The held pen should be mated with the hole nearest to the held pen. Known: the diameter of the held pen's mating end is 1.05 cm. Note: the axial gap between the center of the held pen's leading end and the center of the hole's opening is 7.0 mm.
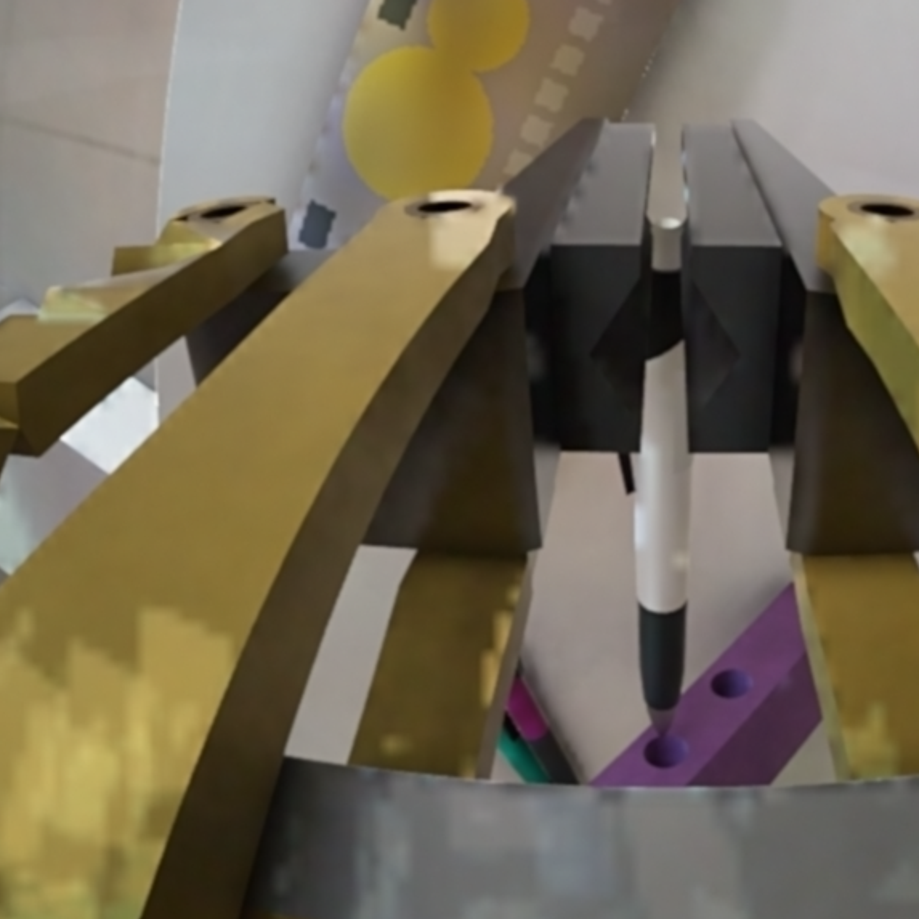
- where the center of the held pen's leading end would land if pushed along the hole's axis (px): x=664, y=751
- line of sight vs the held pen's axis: 33.9°
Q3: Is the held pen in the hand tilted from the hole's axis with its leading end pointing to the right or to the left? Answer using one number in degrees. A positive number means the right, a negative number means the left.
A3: -5.8
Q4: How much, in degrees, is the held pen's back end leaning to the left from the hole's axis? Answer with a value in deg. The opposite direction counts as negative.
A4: -5.8
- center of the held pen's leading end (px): x=661, y=734
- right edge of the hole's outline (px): x=688, y=747
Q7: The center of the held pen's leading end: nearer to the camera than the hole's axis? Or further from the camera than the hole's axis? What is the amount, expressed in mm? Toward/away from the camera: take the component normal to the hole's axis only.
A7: 0 mm
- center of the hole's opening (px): x=665, y=751
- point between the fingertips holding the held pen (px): x=667, y=186
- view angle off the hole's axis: 39.9°
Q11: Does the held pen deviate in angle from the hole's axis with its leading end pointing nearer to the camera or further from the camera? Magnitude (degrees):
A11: 7.7° further
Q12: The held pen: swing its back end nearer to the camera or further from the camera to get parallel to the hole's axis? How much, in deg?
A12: 7.7° further
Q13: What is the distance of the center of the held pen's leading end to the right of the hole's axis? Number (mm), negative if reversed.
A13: 0
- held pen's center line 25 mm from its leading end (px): x=662, y=678
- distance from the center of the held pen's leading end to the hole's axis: 0 mm
